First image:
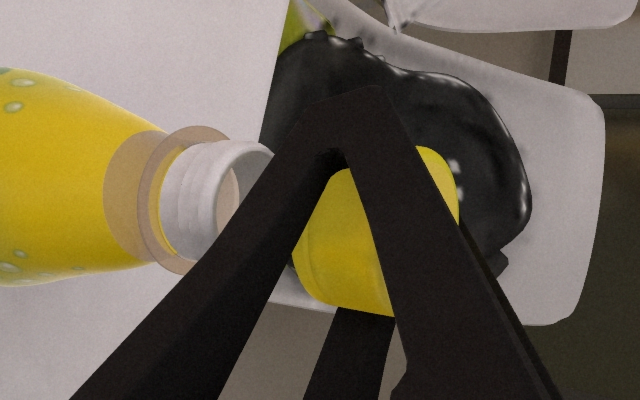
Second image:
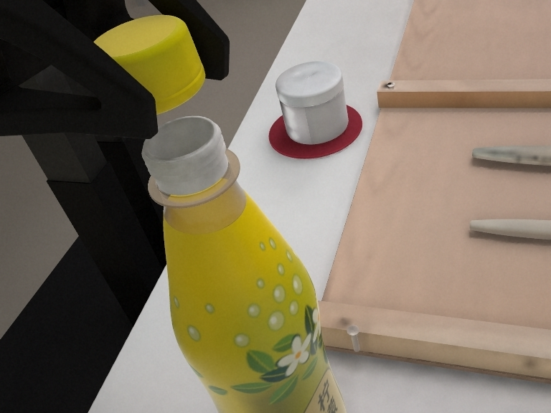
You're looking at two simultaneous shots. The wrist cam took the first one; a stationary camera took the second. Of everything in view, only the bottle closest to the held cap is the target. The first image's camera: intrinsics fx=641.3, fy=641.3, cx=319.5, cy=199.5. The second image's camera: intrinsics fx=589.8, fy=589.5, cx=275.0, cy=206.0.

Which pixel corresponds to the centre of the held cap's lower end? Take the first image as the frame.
(340, 220)
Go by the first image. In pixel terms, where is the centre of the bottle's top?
(254, 208)
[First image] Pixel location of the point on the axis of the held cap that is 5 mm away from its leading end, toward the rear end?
(362, 224)
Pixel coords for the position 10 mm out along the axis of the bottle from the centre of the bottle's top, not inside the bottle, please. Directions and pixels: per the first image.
(293, 213)
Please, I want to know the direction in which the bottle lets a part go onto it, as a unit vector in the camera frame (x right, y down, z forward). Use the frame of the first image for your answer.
[-0.82, -0.09, 0.57]
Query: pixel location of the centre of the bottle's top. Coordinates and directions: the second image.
(179, 137)
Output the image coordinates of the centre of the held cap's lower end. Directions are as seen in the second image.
(156, 90)
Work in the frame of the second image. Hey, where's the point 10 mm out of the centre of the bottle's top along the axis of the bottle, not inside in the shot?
(169, 112)
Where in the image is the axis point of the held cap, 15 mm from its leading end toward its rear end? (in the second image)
(138, 45)
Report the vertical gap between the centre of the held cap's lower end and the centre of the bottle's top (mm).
19 mm
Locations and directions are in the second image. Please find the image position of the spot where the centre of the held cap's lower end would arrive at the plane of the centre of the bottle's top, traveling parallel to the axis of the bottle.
(176, 142)
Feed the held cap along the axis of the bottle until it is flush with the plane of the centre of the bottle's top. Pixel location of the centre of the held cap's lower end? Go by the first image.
(262, 210)
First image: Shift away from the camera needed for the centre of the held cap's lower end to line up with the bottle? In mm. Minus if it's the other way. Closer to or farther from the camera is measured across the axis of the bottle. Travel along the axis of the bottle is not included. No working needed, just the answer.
-3
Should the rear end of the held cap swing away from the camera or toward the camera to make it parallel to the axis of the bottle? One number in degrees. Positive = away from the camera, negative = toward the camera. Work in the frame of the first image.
+1
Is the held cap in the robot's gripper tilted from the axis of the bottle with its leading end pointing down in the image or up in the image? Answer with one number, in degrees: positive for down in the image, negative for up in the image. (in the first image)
-1
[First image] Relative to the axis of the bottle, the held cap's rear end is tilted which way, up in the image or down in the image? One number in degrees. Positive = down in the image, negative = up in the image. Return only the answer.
+1
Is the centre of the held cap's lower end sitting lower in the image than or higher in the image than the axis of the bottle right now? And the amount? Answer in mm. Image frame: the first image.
0 mm
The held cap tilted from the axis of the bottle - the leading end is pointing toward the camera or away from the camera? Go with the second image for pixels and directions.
toward
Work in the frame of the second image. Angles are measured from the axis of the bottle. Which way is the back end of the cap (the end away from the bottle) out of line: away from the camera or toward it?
Away from the camera
